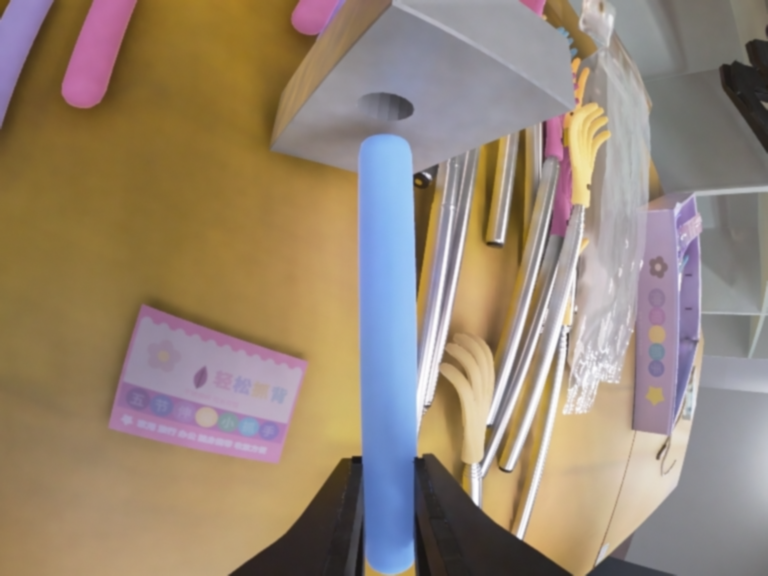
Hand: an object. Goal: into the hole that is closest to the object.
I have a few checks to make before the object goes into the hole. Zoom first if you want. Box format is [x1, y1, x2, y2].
[220, 20, 550, 350]
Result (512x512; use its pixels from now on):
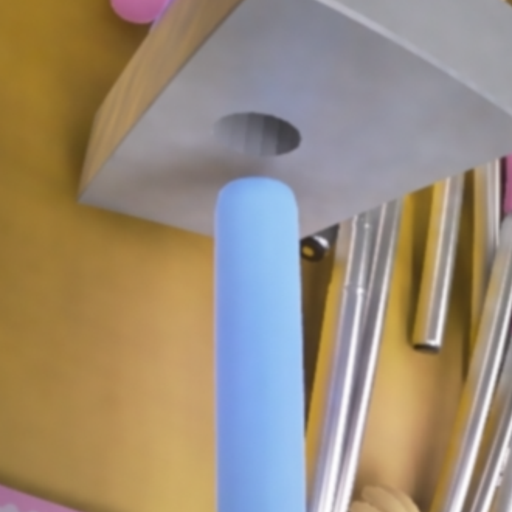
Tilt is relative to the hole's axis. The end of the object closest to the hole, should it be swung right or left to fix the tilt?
It should be swung right.
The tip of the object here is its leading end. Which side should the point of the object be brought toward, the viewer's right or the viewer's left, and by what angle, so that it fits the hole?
The viewer's right, 7°
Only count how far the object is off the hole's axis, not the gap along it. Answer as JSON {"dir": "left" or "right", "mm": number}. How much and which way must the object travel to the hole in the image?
{"dir": "left", "mm": 0.9}
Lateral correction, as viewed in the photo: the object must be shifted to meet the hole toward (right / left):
Left
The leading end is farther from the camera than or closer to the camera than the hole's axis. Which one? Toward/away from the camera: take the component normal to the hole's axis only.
Farther
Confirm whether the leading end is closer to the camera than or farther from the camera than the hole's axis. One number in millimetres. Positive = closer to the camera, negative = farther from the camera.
-6.5
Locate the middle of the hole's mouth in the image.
[256, 135]
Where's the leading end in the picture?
[255, 190]
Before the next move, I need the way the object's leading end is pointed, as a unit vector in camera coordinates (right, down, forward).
[-0.01, -1.00, 0.07]
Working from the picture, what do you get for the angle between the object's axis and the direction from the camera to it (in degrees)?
65°
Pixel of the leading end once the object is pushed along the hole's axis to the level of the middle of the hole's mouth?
[260, 155]
